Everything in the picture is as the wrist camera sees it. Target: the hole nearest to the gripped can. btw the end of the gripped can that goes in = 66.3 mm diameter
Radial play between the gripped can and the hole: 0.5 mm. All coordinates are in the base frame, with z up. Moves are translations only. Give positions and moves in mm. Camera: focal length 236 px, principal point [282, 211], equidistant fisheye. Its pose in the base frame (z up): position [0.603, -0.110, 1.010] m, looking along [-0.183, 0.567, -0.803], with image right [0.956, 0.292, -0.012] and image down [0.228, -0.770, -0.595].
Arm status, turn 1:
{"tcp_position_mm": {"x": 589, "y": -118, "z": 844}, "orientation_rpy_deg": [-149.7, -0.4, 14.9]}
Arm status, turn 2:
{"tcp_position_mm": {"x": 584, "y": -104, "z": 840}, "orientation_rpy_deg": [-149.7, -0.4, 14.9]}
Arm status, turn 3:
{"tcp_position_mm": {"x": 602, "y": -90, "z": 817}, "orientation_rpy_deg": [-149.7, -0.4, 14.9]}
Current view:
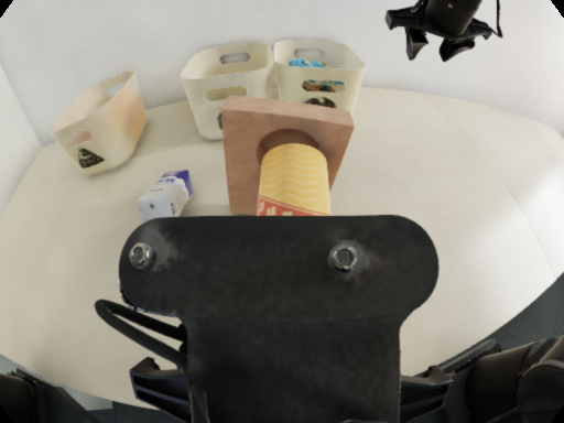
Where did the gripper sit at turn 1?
{"x": 589, "y": -118, "z": 844}

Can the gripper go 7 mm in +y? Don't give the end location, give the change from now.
{"x": 0, "y": 7, "z": 0}
